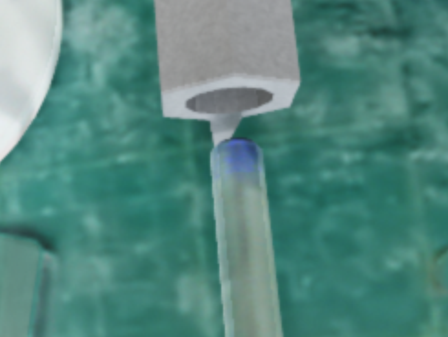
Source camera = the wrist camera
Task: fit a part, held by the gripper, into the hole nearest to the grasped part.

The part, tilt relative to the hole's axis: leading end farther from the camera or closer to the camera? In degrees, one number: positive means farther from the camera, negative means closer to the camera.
14

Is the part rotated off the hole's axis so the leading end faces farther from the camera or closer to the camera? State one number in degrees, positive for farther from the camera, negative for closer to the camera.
14

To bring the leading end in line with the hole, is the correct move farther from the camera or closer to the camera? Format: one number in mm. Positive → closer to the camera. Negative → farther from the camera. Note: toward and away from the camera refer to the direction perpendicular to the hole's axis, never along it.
9.9

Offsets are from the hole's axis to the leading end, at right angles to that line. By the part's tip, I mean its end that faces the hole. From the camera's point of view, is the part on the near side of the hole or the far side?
The far side.

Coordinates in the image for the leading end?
[235, 146]

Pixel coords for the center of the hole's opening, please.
[229, 101]

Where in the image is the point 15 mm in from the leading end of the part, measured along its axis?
[242, 224]

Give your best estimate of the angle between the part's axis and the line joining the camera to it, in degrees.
63

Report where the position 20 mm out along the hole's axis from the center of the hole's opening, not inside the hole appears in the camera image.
[241, 217]

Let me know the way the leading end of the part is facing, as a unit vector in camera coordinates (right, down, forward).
[-0.11, -0.93, 0.35]

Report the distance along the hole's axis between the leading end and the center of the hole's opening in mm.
5.8 mm

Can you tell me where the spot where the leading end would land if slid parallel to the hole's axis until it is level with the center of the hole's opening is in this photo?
[232, 116]

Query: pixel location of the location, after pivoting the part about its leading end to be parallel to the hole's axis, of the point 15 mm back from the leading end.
[244, 228]
